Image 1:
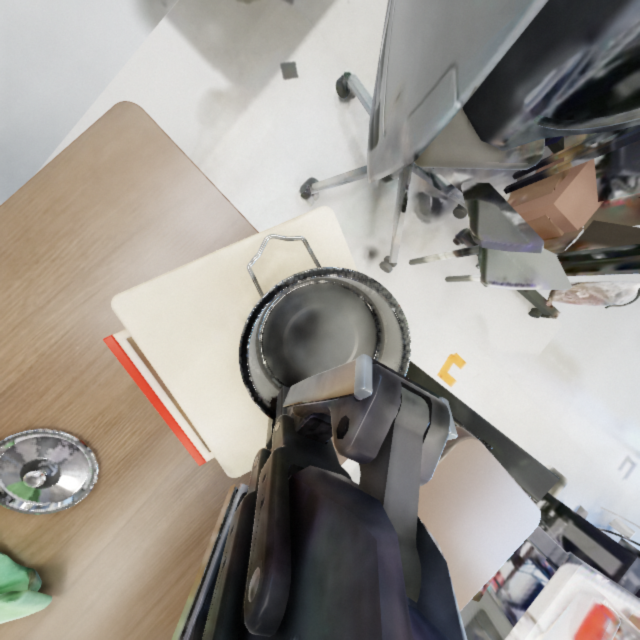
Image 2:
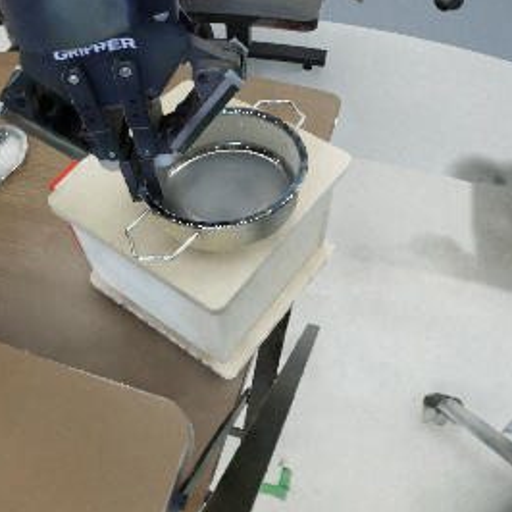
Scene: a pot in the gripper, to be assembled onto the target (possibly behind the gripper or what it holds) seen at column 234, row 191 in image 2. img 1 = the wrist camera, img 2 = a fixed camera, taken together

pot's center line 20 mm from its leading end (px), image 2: (222, 173)
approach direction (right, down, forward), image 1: [-0.20, -0.14, 0.97]
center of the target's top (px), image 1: (316, 330)
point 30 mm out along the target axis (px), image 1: (325, 340)
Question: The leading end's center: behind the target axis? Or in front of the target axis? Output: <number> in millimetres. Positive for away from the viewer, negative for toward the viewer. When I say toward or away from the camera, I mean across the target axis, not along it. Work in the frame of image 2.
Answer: -6
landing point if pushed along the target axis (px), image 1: (320, 340)
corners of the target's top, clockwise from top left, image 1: (198, 258), (330, 200), (406, 386), (304, 444)
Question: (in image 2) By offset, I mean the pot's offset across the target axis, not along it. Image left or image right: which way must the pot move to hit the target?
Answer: Image right
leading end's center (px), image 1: (321, 341)
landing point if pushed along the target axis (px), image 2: (226, 198)
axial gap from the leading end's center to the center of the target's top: 3 mm
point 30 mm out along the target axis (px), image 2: (232, 158)
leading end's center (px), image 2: (226, 195)
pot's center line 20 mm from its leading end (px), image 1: (326, 350)
